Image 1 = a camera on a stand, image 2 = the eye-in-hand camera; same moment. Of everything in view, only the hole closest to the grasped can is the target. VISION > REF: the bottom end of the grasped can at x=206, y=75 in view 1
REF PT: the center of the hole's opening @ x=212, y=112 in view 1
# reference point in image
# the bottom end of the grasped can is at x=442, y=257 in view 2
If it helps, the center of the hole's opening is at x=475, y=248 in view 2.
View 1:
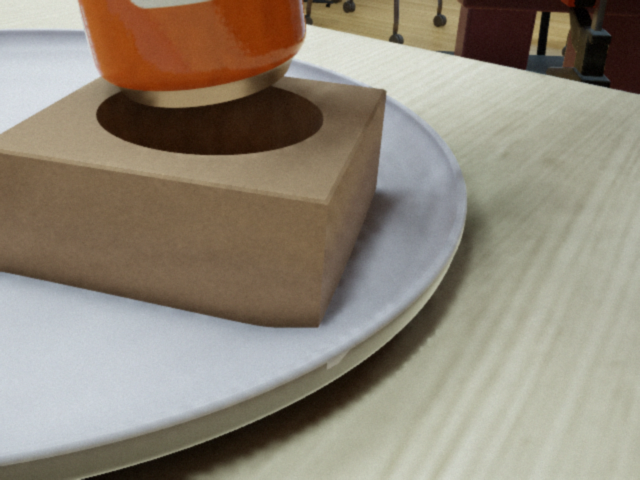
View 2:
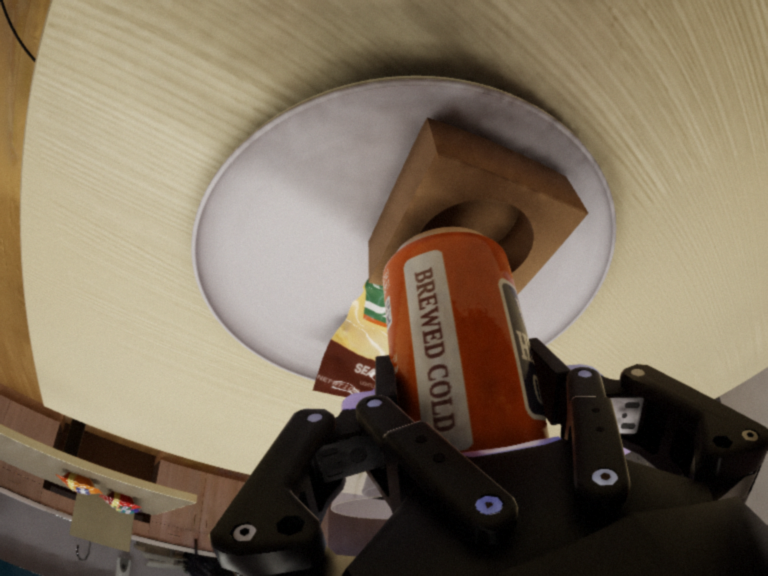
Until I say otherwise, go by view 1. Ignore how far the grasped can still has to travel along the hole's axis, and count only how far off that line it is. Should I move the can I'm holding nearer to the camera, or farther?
I should move it nearer.
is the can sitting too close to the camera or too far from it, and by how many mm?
too far from the camera, 16 mm
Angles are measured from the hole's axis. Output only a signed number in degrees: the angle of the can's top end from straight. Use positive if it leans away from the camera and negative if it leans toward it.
-3
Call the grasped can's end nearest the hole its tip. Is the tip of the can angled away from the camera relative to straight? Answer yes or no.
yes
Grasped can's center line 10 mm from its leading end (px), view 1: x=200, y=40
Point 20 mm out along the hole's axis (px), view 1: x=211, y=35
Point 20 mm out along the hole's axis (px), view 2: x=483, y=279
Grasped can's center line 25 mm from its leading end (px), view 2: x=451, y=304
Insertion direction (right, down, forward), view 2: [-0.03, -0.76, 0.65]
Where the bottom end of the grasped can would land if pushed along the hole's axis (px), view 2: x=441, y=250
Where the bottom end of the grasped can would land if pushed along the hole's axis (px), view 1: x=206, y=92
